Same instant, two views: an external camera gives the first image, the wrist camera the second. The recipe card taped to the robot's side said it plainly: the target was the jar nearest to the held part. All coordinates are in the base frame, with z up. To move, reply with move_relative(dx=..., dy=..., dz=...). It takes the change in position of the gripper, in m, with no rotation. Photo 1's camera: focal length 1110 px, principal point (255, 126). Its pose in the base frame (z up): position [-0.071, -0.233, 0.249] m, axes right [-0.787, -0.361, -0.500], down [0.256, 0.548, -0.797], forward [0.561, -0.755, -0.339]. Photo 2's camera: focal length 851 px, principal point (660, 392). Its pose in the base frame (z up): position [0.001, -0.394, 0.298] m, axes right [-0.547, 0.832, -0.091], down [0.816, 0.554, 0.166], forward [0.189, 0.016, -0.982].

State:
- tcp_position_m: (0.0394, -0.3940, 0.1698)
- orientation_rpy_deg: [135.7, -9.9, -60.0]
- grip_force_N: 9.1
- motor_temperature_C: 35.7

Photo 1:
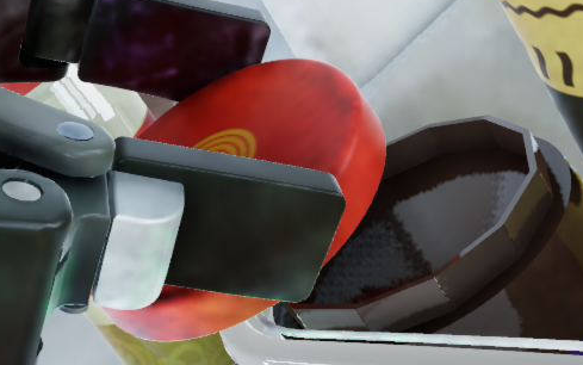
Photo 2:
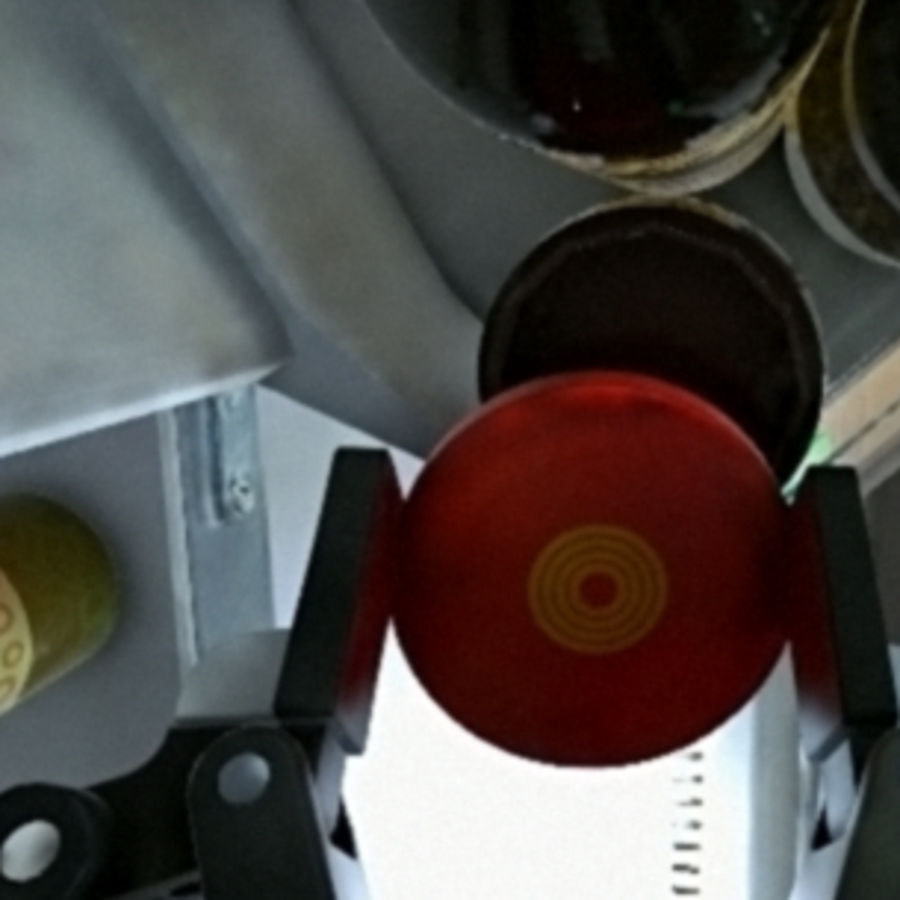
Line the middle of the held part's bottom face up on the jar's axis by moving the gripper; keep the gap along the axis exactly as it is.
move_relative(dx=-0.0253, dy=-0.0094, dz=0.0000)
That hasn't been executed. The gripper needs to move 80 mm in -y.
move_relative(dx=0.0000, dy=-0.0800, dz=0.0000)
